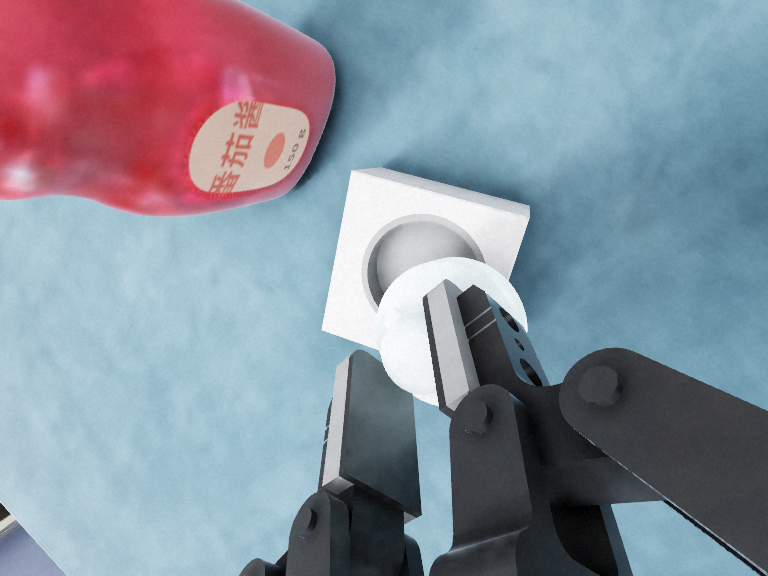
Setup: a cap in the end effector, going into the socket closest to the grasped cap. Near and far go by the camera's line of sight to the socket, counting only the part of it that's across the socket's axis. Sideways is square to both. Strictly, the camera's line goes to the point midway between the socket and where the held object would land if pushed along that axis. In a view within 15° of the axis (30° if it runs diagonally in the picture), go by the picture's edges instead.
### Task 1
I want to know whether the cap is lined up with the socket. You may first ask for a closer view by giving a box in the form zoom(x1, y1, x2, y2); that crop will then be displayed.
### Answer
zoom(230, 150, 650, 570)
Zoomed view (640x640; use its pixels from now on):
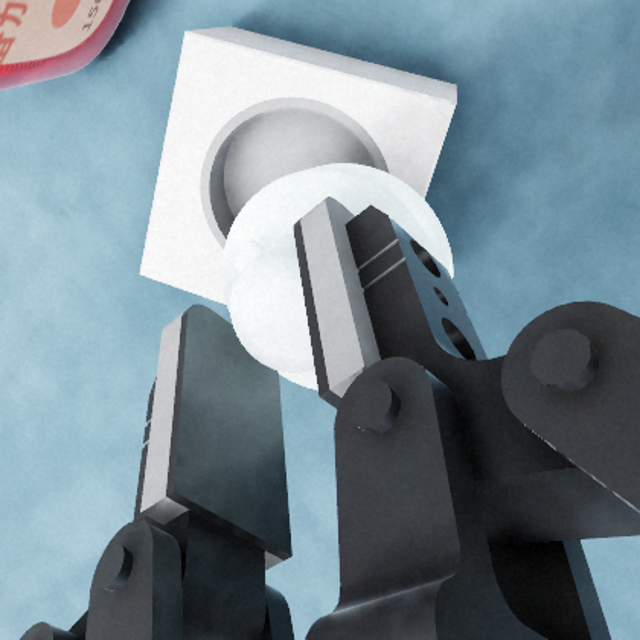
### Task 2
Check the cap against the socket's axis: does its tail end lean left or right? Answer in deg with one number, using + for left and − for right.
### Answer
10
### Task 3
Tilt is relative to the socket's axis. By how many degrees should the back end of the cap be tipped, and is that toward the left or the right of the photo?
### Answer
10°, toward the right.
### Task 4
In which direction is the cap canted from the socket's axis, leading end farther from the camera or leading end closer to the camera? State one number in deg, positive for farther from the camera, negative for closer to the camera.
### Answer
3
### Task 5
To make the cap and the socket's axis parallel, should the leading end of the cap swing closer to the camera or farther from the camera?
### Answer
Closer
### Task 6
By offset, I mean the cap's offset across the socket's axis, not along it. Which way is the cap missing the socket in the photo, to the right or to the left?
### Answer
It's missing it to the right.
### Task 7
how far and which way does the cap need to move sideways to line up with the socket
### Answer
18.3 mm left
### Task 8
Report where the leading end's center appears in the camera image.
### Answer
[345, 267]
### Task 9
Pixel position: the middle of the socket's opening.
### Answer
[292, 195]
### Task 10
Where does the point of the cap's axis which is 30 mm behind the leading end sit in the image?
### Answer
[294, 306]
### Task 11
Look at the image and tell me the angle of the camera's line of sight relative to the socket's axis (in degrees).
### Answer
20 deg
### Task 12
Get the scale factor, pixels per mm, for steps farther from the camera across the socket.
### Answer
3.8
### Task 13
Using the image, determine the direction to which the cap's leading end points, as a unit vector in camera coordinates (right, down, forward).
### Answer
[0.42, -0.14, 0.90]
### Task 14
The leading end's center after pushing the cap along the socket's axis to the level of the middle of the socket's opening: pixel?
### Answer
[364, 222]
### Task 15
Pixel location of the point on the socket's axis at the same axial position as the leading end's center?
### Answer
[259, 234]
